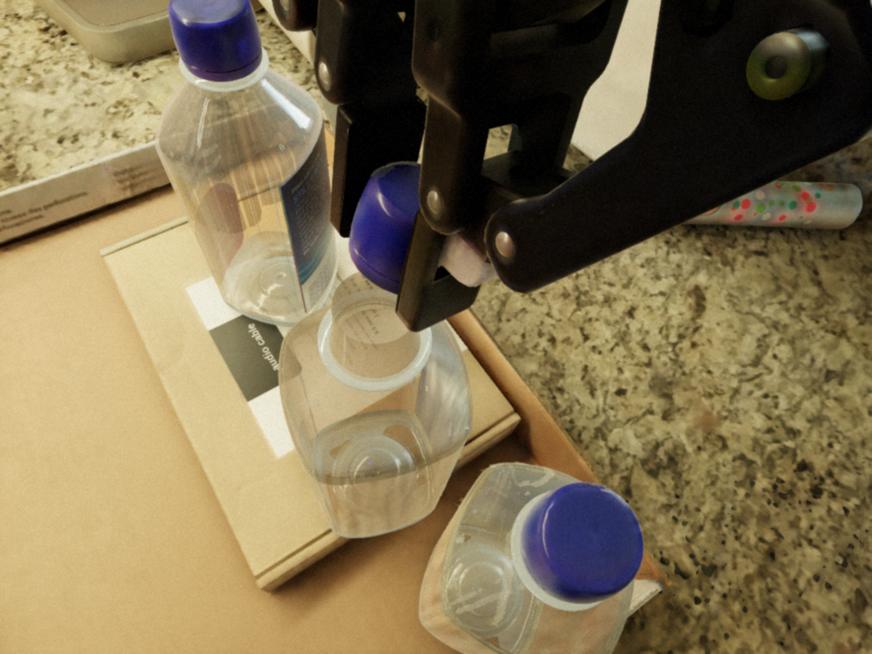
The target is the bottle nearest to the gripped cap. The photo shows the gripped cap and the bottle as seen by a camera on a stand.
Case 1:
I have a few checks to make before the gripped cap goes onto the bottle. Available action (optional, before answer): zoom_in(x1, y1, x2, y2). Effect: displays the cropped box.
zoom_in(260, 160, 500, 400)
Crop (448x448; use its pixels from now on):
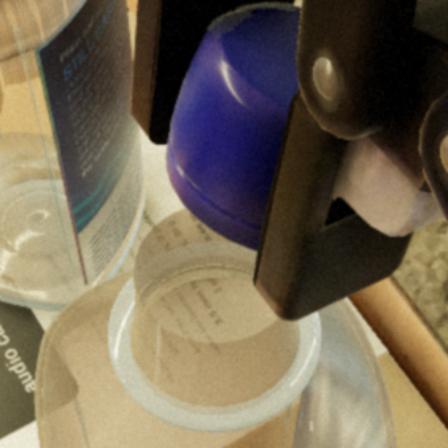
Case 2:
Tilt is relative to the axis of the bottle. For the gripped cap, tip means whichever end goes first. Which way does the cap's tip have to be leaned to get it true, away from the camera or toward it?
Away
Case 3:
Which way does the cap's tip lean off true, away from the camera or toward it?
Toward
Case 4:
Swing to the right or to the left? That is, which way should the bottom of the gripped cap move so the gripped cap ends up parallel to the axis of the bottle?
right
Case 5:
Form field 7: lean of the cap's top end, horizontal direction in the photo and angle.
Right, 14.2°
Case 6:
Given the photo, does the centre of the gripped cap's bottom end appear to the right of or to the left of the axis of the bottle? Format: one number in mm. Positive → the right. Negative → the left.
6.6
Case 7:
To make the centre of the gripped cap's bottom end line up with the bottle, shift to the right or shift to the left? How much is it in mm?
6.6 mm left
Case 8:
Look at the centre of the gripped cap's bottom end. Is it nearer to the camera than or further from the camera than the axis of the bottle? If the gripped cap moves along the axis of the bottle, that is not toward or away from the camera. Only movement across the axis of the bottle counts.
further
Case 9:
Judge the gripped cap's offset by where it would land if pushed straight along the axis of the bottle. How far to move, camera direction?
11.5 mm toward the camera.
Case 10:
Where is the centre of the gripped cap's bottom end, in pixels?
[265, 185]
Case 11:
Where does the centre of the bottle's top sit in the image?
[216, 270]
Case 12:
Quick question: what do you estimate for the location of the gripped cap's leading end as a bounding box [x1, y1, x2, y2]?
[163, 118, 361, 260]
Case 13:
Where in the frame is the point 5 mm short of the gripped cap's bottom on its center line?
[275, 158]
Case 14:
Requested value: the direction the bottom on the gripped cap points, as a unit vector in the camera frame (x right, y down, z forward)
[-0.33, 0.65, 0.68]
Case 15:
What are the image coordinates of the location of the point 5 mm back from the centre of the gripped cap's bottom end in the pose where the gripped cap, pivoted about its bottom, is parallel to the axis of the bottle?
[267, 163]
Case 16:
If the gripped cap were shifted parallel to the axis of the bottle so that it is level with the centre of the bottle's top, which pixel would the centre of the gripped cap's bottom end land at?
[264, 205]
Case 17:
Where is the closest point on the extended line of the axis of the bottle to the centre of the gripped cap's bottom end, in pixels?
[216, 251]
